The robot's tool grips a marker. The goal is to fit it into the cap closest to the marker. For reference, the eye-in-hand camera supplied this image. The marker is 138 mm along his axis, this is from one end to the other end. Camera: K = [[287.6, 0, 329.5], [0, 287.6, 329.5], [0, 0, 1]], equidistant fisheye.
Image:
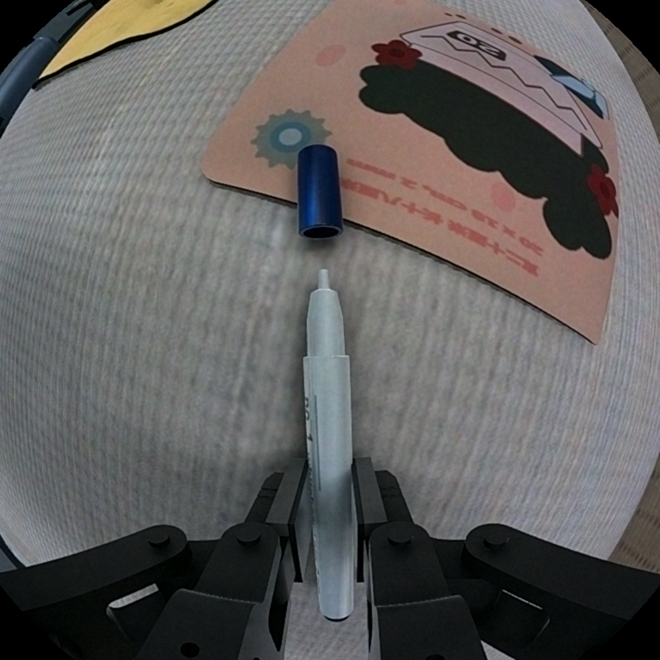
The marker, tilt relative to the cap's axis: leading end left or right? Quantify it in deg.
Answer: 1.1° right

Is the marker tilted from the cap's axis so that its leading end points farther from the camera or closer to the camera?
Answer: farther

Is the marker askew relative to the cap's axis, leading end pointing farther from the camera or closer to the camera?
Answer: farther

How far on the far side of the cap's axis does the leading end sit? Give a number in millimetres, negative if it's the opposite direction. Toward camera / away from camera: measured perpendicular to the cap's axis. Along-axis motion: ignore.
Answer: -2.3
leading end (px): [323, 270]
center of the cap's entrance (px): [321, 232]
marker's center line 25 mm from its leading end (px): [326, 351]
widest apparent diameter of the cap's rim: 35 px
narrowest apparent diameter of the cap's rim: 11 px
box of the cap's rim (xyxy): [303, 226, 338, 238]
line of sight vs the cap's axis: 71.3°
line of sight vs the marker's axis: 74.3°
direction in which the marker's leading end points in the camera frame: [-0.04, -1.00, 0.07]
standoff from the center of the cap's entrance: 13.1 mm
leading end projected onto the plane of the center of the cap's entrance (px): [321, 230]
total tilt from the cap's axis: 4.7°
